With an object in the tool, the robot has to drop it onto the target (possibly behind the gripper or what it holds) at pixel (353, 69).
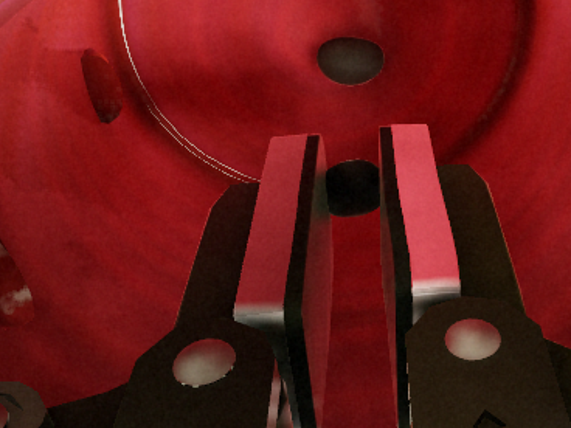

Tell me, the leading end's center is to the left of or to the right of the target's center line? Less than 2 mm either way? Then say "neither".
Left
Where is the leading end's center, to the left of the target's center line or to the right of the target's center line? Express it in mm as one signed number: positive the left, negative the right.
2.6
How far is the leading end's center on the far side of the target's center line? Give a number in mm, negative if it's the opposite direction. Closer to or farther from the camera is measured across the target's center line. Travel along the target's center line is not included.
2.1
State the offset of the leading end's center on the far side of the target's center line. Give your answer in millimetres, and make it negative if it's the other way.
2.1
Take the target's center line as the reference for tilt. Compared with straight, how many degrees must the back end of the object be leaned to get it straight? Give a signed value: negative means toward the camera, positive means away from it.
-8.7°
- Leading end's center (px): [352, 179]
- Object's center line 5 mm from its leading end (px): [354, 203]
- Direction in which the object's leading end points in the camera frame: [-0.14, -0.67, 0.73]
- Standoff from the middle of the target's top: 32.3 mm
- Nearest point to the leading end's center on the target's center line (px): [368, 164]
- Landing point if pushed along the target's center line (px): [340, 81]
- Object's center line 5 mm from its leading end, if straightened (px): [354, 198]
